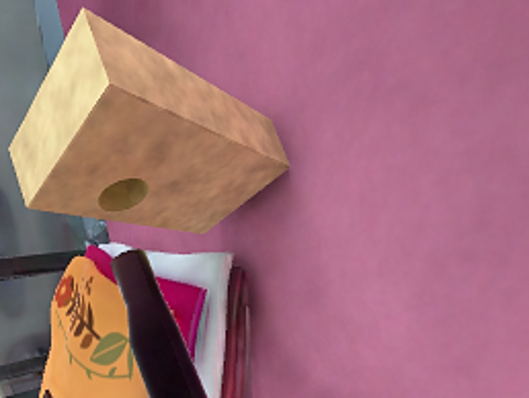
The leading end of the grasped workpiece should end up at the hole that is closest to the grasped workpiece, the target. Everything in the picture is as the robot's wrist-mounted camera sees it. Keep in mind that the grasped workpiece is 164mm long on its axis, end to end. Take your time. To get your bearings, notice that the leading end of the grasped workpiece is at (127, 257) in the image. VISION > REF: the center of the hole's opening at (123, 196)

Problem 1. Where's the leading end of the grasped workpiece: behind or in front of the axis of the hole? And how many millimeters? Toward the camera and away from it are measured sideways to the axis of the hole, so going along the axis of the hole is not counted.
behind, 7.1 mm
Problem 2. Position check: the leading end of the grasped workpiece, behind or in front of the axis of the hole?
behind
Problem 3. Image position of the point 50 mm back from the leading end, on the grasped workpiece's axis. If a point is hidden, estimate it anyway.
(163, 358)
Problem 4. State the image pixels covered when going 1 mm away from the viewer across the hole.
1.3
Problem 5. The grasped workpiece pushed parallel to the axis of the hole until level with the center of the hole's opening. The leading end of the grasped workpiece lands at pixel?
(111, 209)
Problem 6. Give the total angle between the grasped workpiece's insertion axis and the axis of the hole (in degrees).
1 degree
